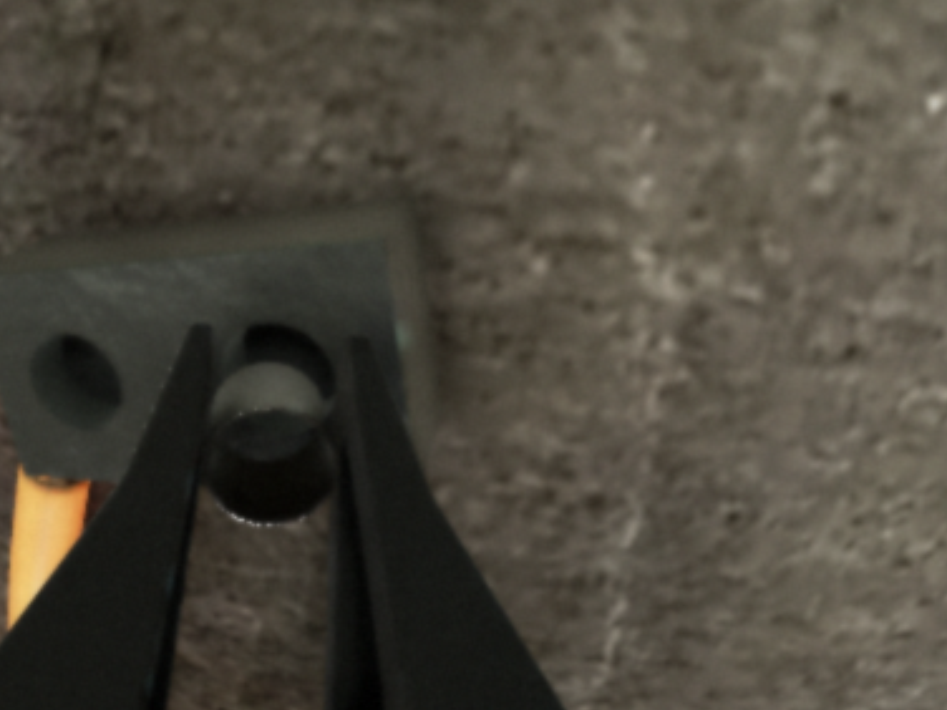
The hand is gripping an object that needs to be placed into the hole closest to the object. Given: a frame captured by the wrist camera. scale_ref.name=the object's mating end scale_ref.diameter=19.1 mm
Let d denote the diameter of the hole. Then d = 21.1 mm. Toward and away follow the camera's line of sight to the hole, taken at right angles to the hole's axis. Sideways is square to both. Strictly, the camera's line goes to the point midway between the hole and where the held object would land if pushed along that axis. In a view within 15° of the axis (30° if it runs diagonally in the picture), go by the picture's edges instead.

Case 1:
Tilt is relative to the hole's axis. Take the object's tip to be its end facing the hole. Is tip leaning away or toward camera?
away

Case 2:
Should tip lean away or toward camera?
toward

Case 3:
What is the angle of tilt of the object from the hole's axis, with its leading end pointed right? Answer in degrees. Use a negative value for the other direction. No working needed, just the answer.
-15

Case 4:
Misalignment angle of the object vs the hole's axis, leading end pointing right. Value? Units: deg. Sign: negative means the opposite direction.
-15

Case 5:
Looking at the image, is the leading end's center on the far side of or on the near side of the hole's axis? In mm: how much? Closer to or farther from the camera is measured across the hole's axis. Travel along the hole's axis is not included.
4.3 mm to the far side

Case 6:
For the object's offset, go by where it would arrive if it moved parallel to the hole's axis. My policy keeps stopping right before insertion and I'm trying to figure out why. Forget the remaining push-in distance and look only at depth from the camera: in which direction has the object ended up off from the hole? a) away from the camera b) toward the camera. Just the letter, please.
a

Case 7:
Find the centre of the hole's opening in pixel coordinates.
[276, 380]

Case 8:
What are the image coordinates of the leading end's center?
[267, 414]

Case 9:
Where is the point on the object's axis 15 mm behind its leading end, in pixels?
[270, 452]

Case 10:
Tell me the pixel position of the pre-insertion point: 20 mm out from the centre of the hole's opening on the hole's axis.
[234, 435]

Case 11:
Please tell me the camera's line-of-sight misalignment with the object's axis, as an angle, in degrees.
24

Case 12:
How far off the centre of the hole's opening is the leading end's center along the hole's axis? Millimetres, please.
3.8 mm

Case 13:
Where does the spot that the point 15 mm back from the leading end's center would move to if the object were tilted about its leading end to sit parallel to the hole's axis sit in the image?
[236, 457]

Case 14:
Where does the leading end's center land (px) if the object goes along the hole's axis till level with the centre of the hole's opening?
[274, 404]
